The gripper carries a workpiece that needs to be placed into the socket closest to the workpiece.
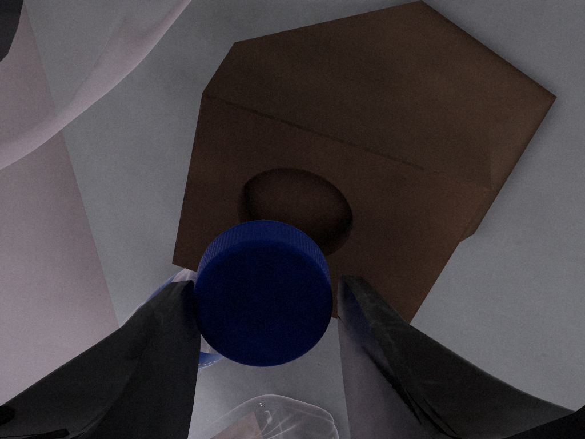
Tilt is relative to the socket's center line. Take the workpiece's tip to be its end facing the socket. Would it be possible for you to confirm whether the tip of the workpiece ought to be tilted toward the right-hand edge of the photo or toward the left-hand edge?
It ought to be tilted toward the right-hand edge.
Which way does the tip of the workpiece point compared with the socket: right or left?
Left
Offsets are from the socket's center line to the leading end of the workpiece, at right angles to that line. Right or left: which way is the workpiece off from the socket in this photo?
It's off to the left.
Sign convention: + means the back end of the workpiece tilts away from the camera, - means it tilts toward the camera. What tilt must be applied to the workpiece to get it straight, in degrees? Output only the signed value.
+24
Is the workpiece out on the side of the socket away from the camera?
No
